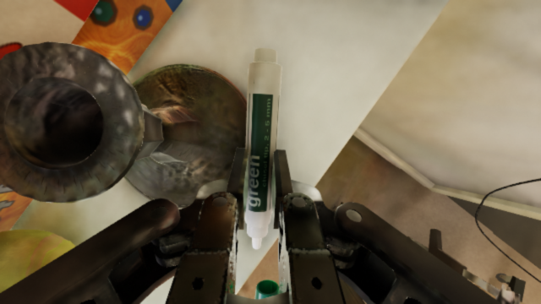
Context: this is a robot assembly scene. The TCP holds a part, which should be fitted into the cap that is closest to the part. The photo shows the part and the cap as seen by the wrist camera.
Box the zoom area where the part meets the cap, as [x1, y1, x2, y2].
[190, 164, 330, 304]
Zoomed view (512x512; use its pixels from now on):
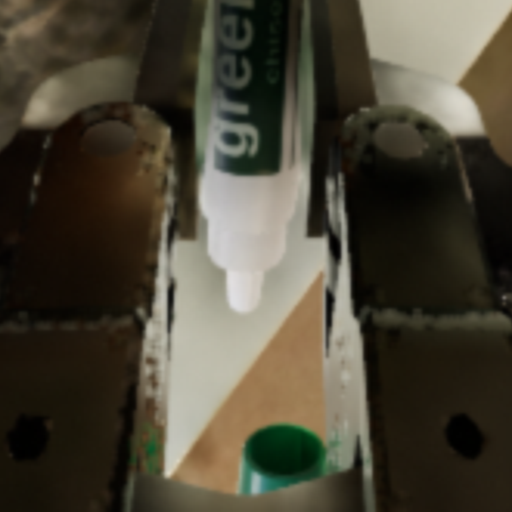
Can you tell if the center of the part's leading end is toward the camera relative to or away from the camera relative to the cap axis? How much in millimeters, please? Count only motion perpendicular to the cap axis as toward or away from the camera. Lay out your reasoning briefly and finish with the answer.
Leading end at (243, 312), cap at (284, 449)
Gap along the axis ≈ 28.0 mm
Pushed straight in, it lands at (237, 470)
Its miss has a component of 22.3 px toward the camera
Scale that way ≈ 3.91 px/mm
Offset = 22.3 / 3.91 = 5.7 mm
=> 5.7 mm toward
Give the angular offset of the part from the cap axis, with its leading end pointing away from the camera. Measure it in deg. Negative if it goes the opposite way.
+12
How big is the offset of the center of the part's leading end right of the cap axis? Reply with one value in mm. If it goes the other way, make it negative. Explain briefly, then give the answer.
Leading end at (243, 312), cap at (284, 449)
Gap along the axis ≈ 28.0 mm
Pushed straight in, it lands at (237, 470)
Its miss has a component of 46.4 px left
Scale that way ≈ 5.68 px/mm
Offset = 46.4 / 5.68 = 8.2 mm
=> -8.2
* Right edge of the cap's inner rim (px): (321, 450)
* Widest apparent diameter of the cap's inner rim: 73 px
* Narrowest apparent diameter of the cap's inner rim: 49 px
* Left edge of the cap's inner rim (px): (248, 448)
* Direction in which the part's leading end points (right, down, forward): [-0.06, 0.97, 0.24]
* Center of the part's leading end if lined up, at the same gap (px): (290, 297)
